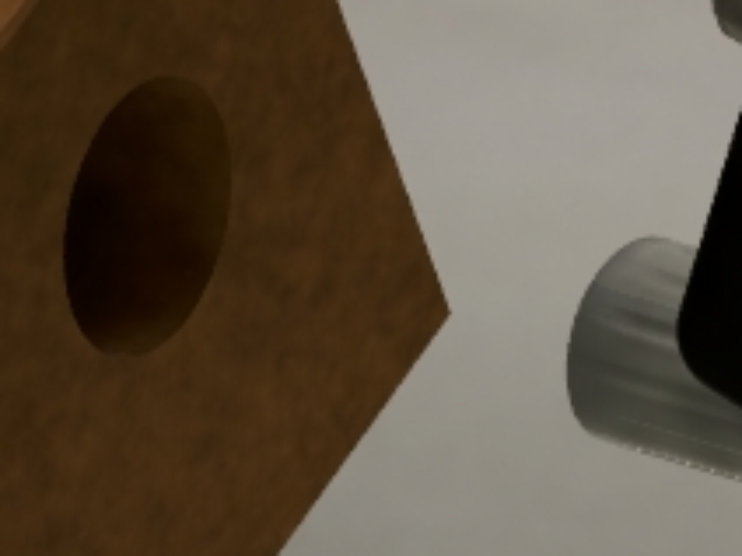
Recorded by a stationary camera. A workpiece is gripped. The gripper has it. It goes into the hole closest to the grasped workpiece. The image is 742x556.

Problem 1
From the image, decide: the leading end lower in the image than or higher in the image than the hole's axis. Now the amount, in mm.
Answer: 0.6 mm lower

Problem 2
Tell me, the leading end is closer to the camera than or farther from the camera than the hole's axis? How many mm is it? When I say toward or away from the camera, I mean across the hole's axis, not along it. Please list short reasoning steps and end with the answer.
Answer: Leading end at [631, 338], hole at [148, 217]
Gap along the axis ≈ 31.5 mm
Pushed straight in, it lands at [243, 248]
Its miss has a component of 99.3 px farther from the camera
Scale that way ≈ 8.02 px/mm
Offset = 99.3 / 8.02 = 12.4 mm
=> 12.4 mm farther

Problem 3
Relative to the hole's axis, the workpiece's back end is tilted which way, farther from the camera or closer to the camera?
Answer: closer
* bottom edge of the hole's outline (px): [115, 358]
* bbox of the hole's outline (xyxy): [63, 75, 231, 359]
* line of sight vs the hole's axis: 57°
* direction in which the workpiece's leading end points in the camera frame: [-0.77, -0.24, 0.60]
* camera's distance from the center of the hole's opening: 59.6 cm
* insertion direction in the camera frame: [-0.83, -0.20, 0.51]
